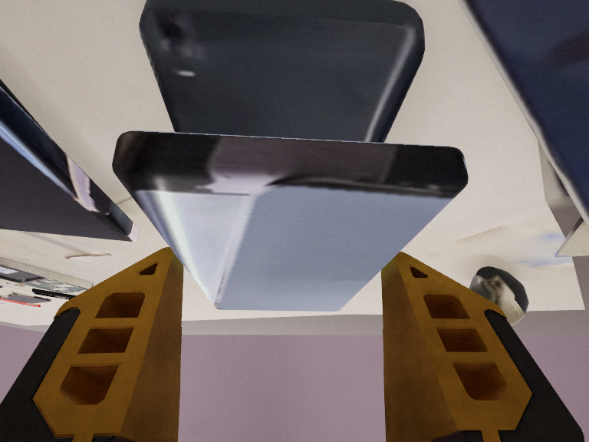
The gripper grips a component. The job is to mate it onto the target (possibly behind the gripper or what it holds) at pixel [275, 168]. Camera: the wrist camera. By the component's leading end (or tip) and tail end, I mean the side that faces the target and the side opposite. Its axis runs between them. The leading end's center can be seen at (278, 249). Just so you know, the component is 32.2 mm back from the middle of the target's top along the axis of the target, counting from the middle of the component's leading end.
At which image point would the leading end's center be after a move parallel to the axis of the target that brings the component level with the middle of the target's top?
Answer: (288, 169)
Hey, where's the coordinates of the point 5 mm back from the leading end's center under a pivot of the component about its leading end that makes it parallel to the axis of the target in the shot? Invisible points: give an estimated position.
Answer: (277, 263)
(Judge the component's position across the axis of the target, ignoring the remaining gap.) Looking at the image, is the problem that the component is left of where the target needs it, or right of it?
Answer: It's right of it.
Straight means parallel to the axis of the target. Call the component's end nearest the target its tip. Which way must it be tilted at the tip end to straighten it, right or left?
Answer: right
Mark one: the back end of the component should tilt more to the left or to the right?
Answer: left
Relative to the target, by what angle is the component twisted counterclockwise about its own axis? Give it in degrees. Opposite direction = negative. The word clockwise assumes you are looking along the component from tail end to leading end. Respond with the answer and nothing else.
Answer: -2
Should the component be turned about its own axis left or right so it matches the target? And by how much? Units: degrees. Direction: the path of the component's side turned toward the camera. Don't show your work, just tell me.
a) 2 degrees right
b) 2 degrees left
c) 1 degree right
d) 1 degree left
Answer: b
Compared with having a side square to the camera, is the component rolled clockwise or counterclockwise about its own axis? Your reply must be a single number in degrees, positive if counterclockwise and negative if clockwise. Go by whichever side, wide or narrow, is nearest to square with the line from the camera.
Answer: -3
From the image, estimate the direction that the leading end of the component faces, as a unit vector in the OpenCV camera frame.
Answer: [-0.01, -0.92, 0.40]
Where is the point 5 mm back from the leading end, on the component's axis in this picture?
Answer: (278, 263)
